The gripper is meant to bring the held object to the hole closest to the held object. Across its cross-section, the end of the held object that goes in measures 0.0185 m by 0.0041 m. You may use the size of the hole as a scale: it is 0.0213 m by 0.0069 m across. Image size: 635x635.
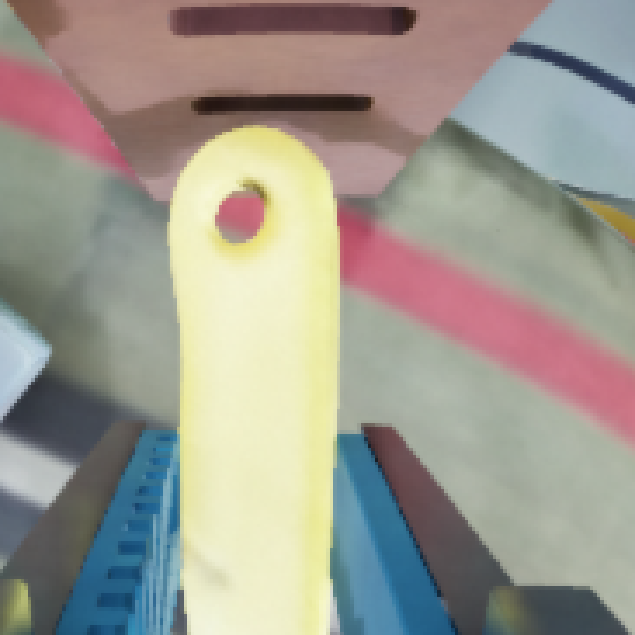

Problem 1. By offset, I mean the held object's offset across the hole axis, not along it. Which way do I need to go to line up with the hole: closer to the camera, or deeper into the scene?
Deeper into the scene.
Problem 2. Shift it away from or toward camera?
Away
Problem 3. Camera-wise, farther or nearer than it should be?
Nearer
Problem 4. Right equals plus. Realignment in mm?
3.6 mm
